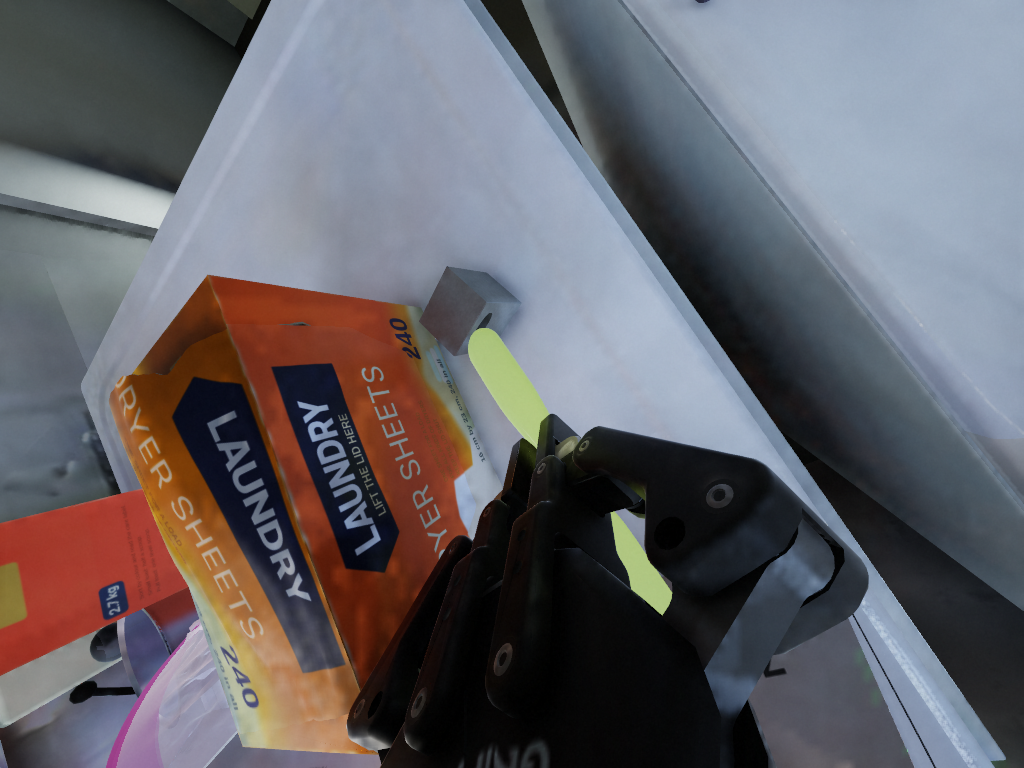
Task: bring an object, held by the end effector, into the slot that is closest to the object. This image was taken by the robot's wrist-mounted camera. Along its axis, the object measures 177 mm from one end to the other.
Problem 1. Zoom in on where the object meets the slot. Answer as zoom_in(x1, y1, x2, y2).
zoom_in(390, 280, 590, 480)
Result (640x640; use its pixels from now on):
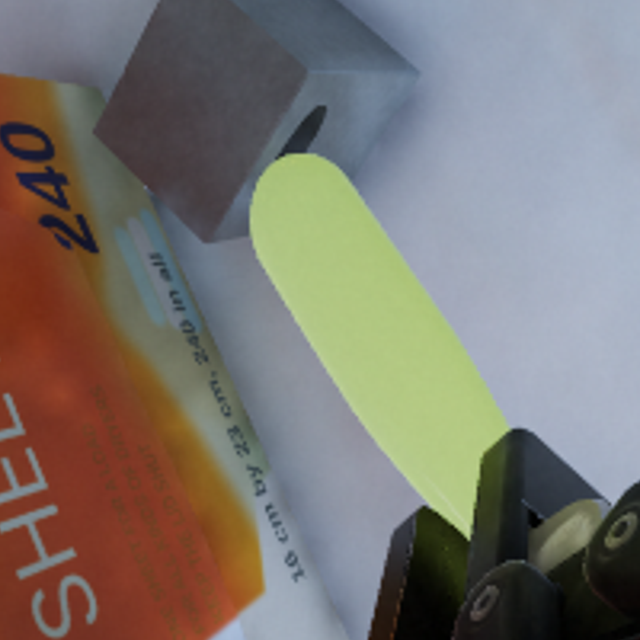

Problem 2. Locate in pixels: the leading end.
(269,169)

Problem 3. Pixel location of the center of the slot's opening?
(288,159)

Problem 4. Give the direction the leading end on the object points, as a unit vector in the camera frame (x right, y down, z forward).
[-0.52, -0.80, 0.31]

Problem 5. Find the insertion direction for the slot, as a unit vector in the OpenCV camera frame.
[-0.70, -0.67, 0.24]

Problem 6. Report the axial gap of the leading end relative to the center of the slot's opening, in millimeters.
2

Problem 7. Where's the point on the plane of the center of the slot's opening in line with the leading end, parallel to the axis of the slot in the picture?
(262,162)

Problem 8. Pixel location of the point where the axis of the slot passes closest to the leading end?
(295,165)

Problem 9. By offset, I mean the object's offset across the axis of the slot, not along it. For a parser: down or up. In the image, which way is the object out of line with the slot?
down

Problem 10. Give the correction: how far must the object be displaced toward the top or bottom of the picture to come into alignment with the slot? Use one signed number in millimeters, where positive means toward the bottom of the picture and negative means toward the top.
-3 mm

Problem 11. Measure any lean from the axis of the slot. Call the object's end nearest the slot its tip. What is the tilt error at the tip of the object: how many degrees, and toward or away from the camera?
5° away from the camera

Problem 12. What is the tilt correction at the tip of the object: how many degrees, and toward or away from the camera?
5° toward the camera

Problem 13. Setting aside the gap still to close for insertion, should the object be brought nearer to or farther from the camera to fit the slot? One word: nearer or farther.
farther

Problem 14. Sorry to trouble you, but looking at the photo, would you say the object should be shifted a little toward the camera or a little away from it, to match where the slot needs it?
away

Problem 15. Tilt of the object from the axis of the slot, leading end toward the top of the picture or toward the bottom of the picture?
Up

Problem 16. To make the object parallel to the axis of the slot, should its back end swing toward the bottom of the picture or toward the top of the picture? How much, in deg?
12 degrees up

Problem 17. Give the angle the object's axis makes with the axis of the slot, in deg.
13
